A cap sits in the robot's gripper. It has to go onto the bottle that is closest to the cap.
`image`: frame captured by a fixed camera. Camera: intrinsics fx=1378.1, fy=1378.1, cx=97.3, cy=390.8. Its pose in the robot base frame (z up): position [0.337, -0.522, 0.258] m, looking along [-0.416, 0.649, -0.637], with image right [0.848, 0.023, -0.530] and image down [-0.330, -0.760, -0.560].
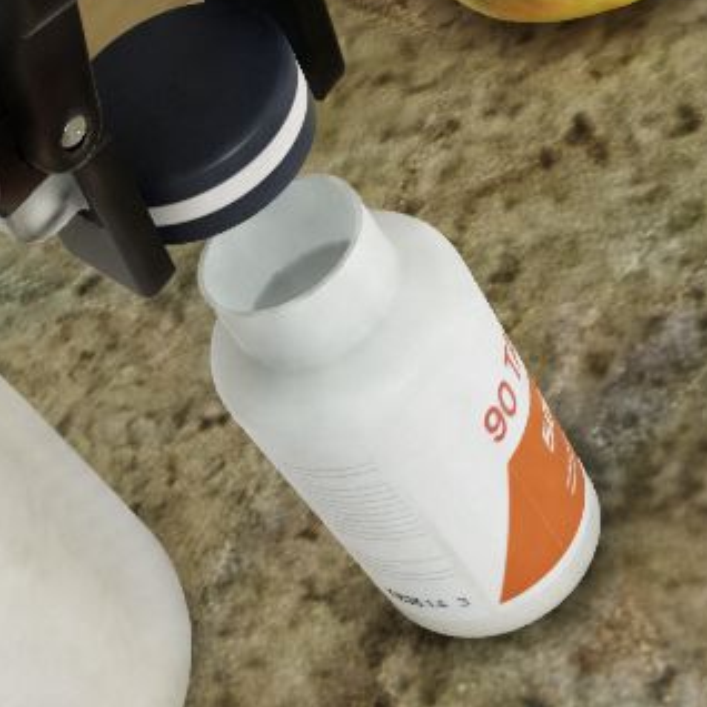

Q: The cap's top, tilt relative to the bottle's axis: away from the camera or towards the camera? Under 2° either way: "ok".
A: towards
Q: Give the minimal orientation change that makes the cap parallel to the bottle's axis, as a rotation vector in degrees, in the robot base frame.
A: [-5, -7, 0]
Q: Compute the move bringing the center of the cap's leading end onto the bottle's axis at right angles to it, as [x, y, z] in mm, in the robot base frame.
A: [2.3, -2.3, 0.0]
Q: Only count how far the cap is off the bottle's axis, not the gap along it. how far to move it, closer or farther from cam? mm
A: closer, 3 mm
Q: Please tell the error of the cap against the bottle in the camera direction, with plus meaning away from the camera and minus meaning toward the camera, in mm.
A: +3 mm
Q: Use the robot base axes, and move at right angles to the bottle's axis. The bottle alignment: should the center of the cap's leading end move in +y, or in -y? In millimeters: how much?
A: -y, 2 mm
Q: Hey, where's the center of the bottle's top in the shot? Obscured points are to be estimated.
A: [277, 243]
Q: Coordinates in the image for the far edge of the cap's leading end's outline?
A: [158, 87]
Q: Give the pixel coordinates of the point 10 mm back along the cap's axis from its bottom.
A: [177, 108]
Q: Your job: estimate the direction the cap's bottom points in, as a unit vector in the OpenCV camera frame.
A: [0.42, 0.53, 0.73]
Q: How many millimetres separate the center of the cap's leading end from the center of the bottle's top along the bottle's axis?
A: 23 mm
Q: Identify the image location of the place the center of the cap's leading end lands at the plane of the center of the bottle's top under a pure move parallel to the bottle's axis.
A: [265, 239]
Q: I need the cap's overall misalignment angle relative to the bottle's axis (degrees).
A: 8°
